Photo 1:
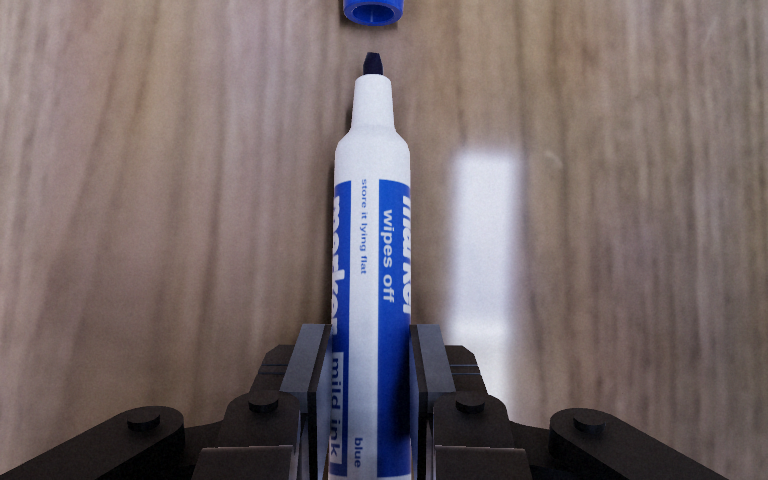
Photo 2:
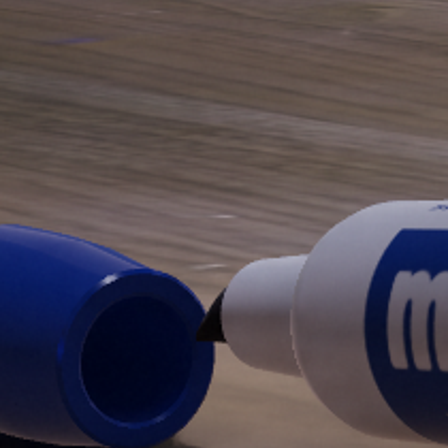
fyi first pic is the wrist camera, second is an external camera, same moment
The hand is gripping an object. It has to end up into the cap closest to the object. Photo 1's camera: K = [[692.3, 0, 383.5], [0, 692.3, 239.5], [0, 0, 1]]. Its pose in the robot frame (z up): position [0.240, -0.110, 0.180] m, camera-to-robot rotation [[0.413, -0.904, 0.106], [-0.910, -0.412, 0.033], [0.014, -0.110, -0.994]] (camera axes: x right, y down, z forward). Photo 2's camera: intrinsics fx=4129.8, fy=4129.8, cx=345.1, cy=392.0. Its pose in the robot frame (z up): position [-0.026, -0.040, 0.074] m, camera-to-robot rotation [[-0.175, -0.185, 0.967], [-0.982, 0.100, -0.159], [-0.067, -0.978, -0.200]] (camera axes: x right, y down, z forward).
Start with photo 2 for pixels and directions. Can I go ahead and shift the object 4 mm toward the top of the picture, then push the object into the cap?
No. That move goes the wrong way. Swing the object's back end 5 degrees toward the bottom of the picture, pivoting on its leading end. Move the object 4 mm toward the bottom of the picture. Then guide it straight in.
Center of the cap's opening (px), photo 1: (373, 14)
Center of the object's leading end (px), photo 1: (371, 49)
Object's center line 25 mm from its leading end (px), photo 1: (370, 145)
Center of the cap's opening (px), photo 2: (138, 360)
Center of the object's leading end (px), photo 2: (203, 322)
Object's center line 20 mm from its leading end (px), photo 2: (339, 328)
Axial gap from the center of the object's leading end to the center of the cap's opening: 11 mm
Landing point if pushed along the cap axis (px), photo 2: (132, 306)
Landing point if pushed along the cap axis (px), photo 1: (372, 6)

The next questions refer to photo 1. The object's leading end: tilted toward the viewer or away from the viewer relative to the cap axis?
Away

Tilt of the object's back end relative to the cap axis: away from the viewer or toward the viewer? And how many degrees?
5 degrees toward
